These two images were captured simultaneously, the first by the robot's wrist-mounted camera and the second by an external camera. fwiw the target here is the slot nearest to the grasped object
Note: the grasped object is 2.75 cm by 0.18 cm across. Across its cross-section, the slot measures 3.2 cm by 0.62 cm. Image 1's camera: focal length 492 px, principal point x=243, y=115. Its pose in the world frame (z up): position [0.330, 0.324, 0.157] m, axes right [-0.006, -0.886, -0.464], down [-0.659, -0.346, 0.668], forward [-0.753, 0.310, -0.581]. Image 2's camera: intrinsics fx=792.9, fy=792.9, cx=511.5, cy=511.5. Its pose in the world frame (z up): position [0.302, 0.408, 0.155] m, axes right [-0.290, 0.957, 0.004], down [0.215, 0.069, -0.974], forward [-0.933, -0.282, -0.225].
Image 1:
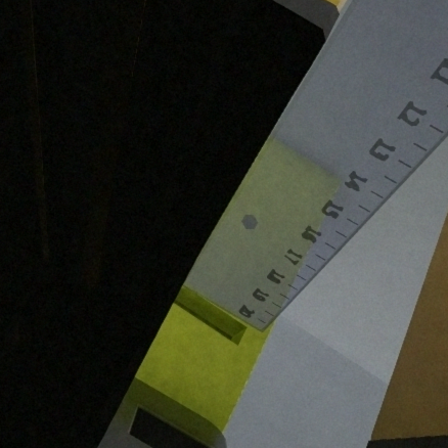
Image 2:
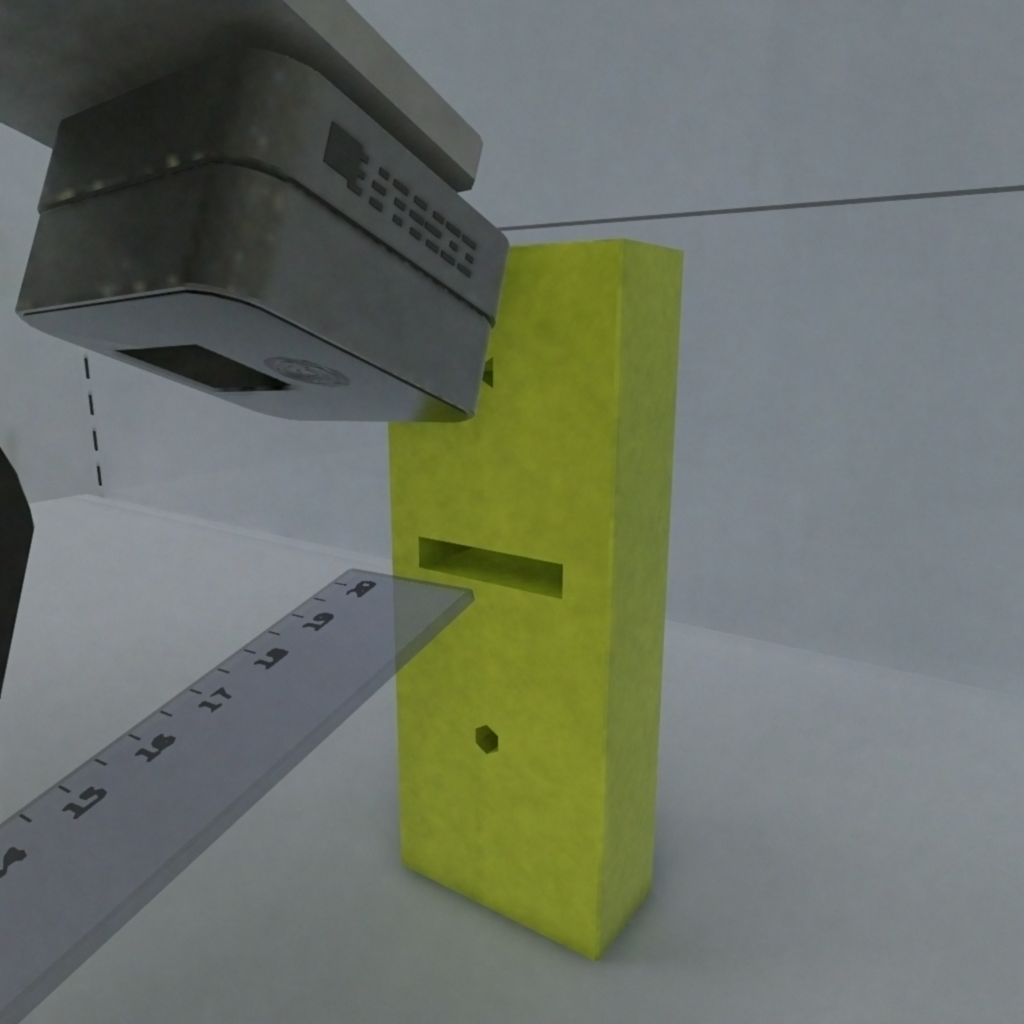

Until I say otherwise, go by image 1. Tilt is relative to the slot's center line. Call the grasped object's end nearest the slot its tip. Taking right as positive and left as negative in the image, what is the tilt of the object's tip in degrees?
-7°
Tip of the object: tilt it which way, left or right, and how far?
7° to the right
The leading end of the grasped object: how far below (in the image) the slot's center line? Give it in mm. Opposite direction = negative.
2
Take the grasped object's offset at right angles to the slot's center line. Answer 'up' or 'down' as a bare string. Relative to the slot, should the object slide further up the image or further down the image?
up
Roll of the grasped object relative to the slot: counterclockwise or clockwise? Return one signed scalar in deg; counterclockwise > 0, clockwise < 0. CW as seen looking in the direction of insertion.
3
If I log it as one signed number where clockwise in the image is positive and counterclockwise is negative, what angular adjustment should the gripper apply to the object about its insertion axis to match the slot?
3°
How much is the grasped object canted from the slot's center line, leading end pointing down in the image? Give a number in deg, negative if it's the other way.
14
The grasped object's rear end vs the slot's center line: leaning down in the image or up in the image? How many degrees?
Up, 14 degrees
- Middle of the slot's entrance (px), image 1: x=200, y=308
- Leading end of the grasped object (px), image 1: x=222, y=306
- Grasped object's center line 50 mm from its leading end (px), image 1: x=298, y=206
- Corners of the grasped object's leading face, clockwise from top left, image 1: x=182, y=279, x=264, y=327, x=262, y=333, x=180, y=284
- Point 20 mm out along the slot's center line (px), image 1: x=213, y=293
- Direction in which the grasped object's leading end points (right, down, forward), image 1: [-0.37, 0.69, 0.62]
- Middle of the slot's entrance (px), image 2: x=486, y=566
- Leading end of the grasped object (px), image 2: x=410, y=582
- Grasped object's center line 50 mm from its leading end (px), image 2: x=152, y=792
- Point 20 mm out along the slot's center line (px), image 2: x=412, y=595
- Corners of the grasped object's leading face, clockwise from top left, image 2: x=350, y=567, x=474, y=589, x=476, y=598, x=353, y=576
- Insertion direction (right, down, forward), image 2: [0.56, -0.18, 0.80]
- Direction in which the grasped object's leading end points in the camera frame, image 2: [0.54, -0.45, 0.72]
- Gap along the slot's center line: 16 mm
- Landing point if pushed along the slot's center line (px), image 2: x=467, y=560
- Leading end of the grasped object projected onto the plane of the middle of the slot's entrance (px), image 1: x=211, y=316
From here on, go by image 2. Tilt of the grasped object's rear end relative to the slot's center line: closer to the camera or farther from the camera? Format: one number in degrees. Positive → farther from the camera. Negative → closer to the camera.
7
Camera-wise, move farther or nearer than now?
Nearer
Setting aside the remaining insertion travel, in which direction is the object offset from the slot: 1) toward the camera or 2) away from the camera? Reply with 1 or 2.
2
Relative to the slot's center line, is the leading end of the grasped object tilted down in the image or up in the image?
Up
